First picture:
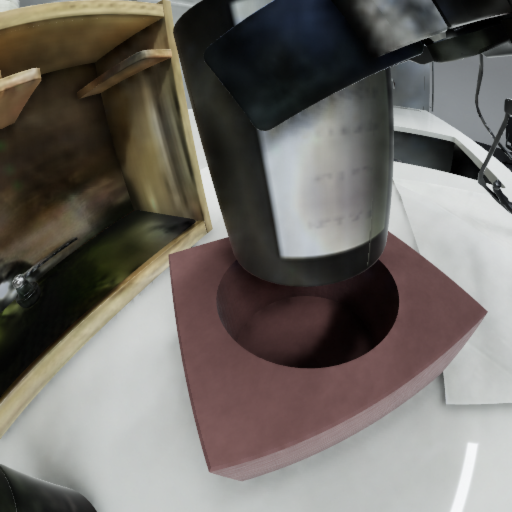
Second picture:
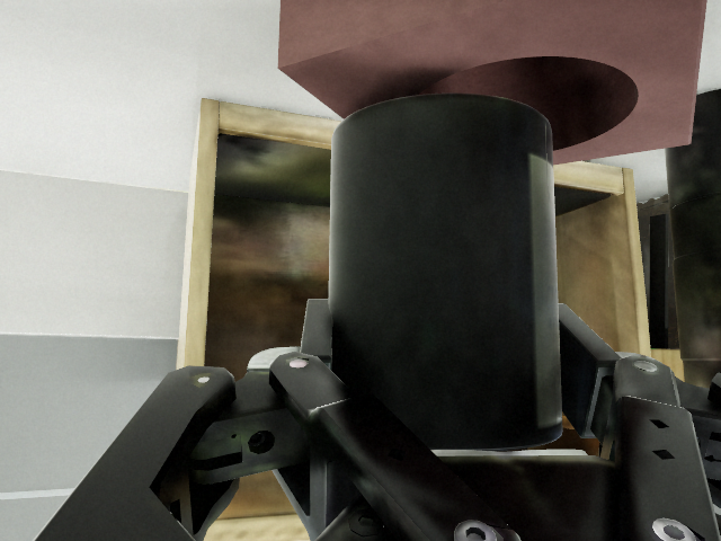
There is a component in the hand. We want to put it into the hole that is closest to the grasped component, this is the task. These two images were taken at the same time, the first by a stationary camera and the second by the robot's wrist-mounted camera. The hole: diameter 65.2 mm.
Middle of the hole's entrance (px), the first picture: (308, 285)
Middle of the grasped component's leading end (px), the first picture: (309, 236)
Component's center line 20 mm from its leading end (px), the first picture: (305, 191)
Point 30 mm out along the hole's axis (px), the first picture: (309, 207)
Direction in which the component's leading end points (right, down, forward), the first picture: [0.18, 0.80, 0.58]
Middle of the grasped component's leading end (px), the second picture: (438, 133)
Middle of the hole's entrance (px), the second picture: (515, 116)
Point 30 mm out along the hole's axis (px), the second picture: (518, 215)
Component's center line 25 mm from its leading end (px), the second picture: (439, 218)
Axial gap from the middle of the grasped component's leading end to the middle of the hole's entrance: 0.0057 m
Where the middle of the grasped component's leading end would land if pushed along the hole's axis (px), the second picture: (438, 115)
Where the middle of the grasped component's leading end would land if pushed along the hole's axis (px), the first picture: (309, 247)

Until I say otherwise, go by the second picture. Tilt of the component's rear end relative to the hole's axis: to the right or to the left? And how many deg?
1 deg left

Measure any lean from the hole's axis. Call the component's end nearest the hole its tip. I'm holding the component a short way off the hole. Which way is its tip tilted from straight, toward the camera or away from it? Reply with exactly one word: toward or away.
toward

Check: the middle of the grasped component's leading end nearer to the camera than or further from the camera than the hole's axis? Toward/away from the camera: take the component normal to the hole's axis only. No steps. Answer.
Nearer

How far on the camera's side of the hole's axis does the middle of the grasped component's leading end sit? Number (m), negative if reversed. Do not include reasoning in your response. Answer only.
+0.0052
